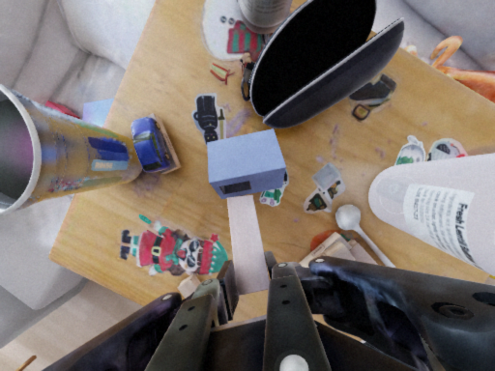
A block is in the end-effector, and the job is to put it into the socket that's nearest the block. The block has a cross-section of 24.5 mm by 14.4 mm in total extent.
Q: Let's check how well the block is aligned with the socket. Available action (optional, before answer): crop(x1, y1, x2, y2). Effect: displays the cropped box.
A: crop(170, 180, 320, 330)
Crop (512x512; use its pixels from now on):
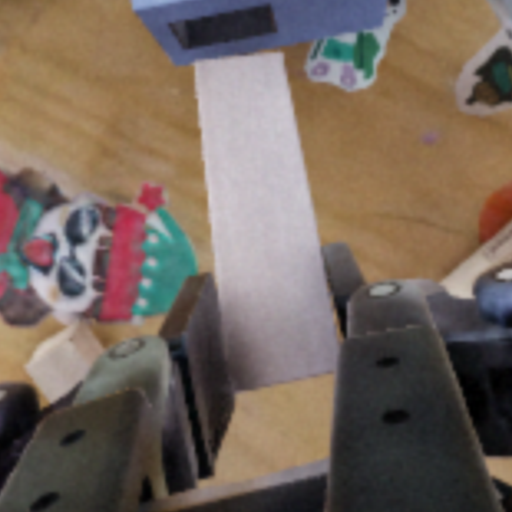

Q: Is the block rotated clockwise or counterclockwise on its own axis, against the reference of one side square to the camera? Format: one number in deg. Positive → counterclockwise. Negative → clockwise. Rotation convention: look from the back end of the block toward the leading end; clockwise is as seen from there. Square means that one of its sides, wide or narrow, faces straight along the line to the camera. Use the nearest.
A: -6

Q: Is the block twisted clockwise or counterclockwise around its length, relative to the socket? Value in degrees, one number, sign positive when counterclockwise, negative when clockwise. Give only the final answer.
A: -12

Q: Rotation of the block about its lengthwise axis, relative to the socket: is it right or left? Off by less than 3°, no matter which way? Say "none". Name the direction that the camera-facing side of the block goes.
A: Right

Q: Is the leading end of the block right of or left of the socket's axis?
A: Right
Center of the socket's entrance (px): [225, 28]
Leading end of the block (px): [237, 66]
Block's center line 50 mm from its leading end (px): [266, 253]
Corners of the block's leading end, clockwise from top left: [194, 60], [282, 50], [276, 71], [195, 80]
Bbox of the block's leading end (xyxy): [194, 50, 282, 80]
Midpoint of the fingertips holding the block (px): [279, 304]
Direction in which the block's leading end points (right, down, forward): [-0.16, -0.87, 0.47]
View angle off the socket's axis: 63°
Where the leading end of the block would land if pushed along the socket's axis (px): [232, 29]
